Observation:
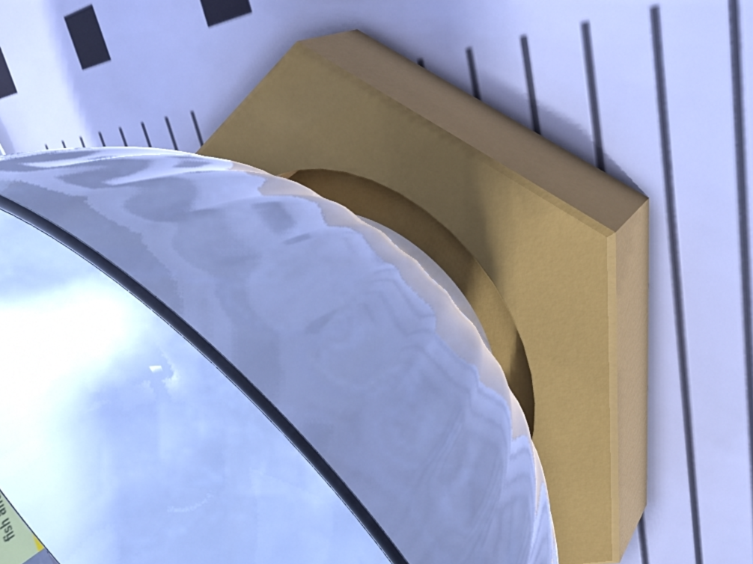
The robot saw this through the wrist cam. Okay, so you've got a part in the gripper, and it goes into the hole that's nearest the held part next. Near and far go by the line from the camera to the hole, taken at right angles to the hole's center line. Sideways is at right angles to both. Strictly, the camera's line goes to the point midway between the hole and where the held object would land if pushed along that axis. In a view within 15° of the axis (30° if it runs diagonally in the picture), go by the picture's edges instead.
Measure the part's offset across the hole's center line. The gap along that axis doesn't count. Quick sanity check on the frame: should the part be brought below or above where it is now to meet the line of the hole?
Below
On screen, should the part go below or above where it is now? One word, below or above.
below
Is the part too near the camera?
Yes
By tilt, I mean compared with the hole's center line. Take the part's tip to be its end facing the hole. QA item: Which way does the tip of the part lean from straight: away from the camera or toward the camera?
The tip leans 6° toward the camera.
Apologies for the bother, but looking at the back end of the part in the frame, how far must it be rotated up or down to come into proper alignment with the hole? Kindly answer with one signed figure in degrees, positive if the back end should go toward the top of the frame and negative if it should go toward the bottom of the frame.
+5°
